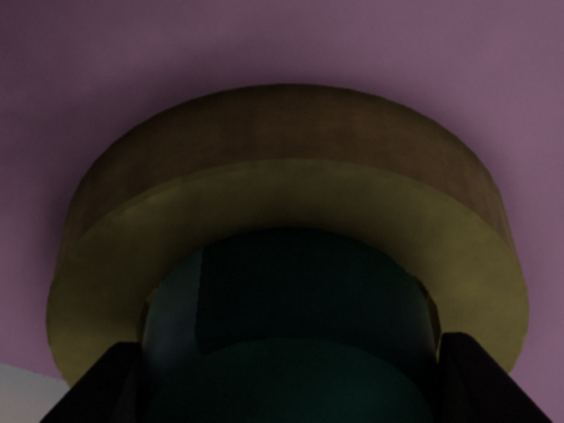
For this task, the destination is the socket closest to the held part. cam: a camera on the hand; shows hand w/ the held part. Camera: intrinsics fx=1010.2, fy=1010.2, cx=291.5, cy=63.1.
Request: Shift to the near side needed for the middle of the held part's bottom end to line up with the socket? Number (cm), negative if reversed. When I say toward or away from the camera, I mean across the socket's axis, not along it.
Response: -0.41
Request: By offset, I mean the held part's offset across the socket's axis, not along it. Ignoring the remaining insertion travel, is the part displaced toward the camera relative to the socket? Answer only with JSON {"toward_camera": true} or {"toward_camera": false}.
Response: {"toward_camera": true}
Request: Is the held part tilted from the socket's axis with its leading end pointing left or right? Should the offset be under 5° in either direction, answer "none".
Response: none
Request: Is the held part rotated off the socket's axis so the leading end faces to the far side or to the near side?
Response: far side
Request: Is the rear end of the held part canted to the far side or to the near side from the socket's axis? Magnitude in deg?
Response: 5.2° to the near side
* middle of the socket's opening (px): (288, 341)
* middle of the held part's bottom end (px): (288, 336)
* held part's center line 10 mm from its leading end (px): (289, 403)
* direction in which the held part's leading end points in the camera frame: [-0.01, -0.52, 0.85]
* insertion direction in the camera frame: [-0.02, -0.59, 0.80]
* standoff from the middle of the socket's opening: 0.25 cm
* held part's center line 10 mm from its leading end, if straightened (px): (290, 409)
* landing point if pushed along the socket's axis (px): (288, 320)
